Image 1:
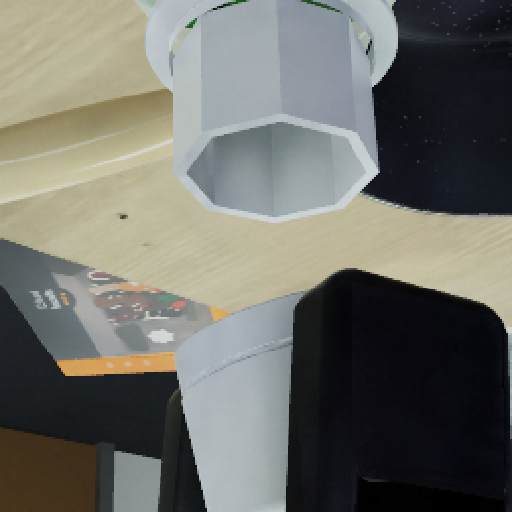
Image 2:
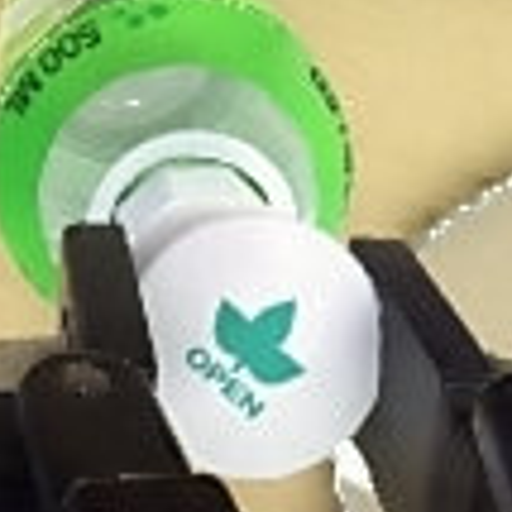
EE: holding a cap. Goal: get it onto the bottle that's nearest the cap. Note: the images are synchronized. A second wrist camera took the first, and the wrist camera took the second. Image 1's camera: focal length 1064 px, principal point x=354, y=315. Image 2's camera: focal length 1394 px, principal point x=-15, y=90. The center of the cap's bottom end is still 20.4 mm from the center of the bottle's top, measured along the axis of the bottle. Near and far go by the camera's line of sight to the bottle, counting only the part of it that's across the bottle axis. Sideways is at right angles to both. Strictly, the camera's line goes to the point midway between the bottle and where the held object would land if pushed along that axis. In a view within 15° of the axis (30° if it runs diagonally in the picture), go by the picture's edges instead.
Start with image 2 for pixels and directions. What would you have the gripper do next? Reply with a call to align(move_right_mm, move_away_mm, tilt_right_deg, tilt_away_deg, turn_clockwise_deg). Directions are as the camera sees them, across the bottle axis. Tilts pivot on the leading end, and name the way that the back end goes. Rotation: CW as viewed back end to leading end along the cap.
align(-0.2, 2.2, -7, 12, 0)
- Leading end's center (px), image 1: x=302, y=327
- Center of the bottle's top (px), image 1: x=277, y=173
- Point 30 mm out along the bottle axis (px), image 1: x=287, y=407
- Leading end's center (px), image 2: x=222, y=317
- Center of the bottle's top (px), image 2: x=206, y=277
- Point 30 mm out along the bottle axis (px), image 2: x=237, y=364
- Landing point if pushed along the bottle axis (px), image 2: x=202, y=263
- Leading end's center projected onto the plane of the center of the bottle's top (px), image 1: x=295, y=174
